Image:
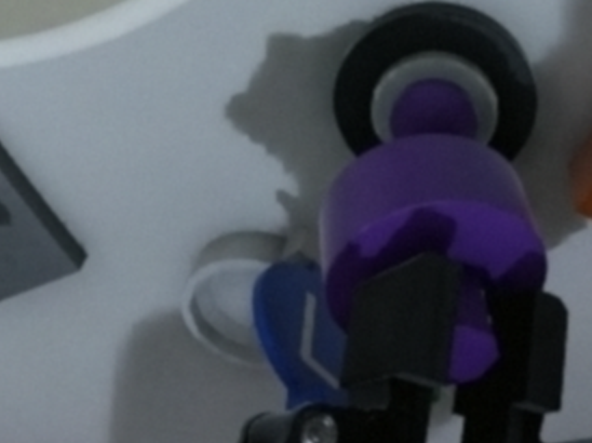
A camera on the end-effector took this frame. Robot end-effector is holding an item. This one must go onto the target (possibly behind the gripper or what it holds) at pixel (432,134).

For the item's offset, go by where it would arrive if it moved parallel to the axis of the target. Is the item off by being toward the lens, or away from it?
Toward the lens, 2.2 mm.
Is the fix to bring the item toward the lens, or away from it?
Away from the lens, 2.2 mm.
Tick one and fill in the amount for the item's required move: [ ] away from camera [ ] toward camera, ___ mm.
Away from camera, 2.2 mm
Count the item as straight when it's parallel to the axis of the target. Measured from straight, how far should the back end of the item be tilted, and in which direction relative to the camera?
4°, toward the camera
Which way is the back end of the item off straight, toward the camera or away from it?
Away from the camera, by 4°.
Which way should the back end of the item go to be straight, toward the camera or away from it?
Toward the camera, by 4°.
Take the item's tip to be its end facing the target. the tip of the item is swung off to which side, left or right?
left
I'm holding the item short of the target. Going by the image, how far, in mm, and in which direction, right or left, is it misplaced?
0.8 mm, left
